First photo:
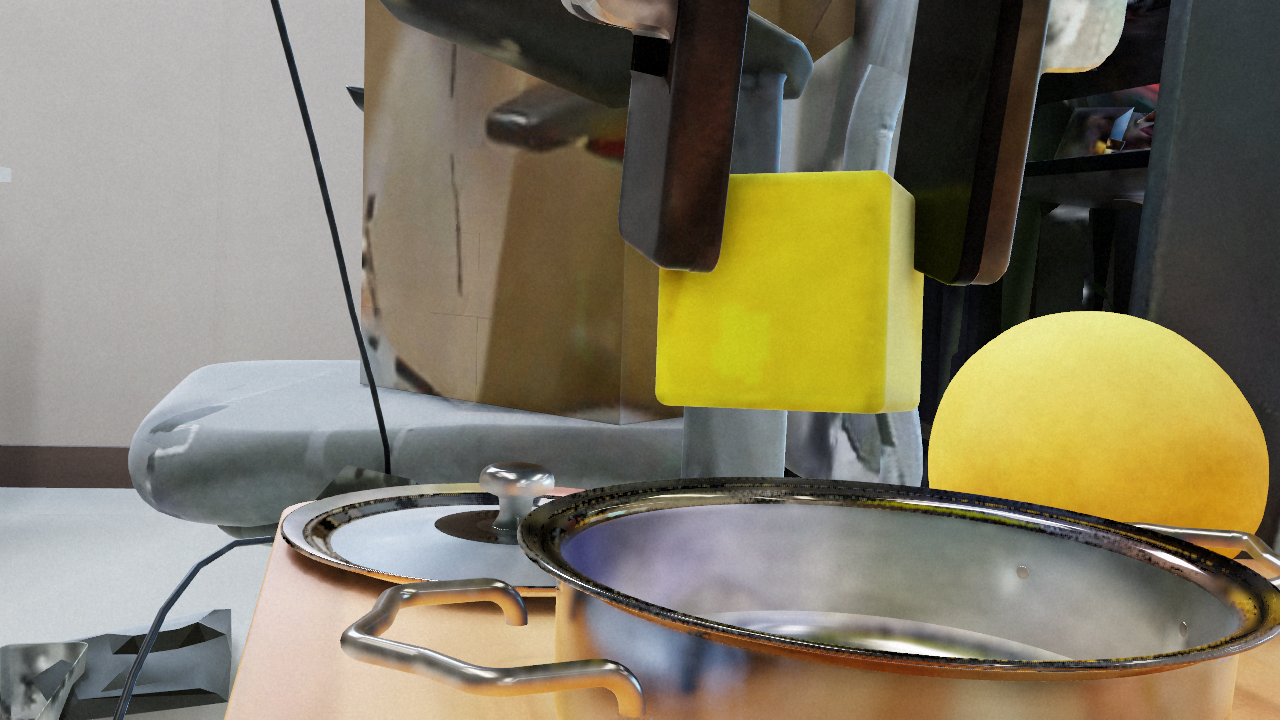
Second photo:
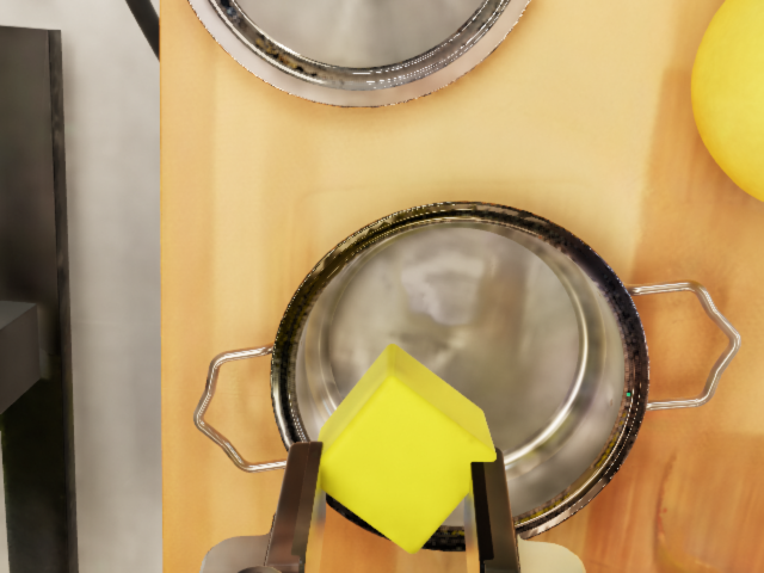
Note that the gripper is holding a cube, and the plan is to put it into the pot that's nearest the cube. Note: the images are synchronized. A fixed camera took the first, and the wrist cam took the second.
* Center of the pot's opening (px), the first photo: (884, 545)
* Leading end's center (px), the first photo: (792, 408)
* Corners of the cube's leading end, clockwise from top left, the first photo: (651, 405), (721, 403), (921, 411), (882, 414)
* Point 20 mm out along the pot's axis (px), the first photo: (895, 400)
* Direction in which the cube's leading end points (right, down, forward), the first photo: [-0.03, 1.00, -0.01]
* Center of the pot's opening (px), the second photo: (459, 388)
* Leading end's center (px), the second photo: (401, 420)
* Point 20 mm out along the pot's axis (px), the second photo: (464, 422)
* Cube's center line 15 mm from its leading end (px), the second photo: (401, 443)
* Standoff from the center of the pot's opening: 19 mm
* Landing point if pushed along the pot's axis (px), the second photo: (401, 389)
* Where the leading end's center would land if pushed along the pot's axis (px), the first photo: (783, 546)

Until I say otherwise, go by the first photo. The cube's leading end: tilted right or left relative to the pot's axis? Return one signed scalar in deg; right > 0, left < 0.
2

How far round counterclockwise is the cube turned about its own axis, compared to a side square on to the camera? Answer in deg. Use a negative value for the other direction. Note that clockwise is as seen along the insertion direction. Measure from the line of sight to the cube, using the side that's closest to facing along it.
-14

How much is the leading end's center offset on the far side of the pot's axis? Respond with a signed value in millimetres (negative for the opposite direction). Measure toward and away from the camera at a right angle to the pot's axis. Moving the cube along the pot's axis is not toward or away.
-7

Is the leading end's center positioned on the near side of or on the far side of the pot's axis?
Near side

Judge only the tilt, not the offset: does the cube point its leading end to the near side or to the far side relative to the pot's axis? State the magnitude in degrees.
5° to the near side
